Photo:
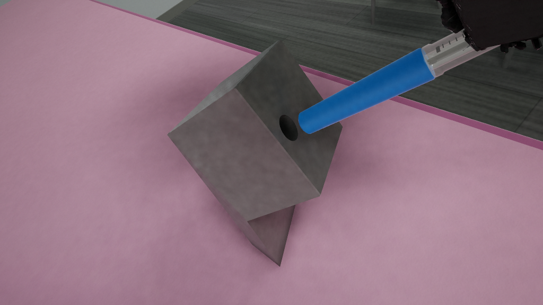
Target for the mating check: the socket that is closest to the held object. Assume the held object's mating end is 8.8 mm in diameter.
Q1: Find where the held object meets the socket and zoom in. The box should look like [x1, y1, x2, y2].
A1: [260, 20, 400, 160]
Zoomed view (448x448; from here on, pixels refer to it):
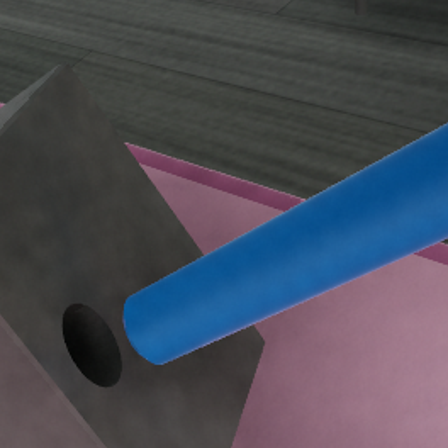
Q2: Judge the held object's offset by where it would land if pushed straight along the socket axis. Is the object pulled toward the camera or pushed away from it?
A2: pushed
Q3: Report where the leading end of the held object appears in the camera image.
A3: [141, 332]
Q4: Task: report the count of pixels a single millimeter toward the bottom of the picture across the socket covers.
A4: 9.5
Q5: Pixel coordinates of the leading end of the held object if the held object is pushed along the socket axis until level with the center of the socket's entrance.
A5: [101, 352]
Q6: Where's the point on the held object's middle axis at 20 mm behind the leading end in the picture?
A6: [312, 248]
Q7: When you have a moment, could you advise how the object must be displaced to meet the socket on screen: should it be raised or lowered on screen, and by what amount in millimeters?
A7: Raised, 1.2 mm
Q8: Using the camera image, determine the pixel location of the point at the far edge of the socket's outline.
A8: [113, 334]
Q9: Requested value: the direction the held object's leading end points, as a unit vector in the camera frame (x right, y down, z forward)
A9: [-0.74, 0.35, 0.57]
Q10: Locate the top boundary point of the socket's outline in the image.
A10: [71, 304]
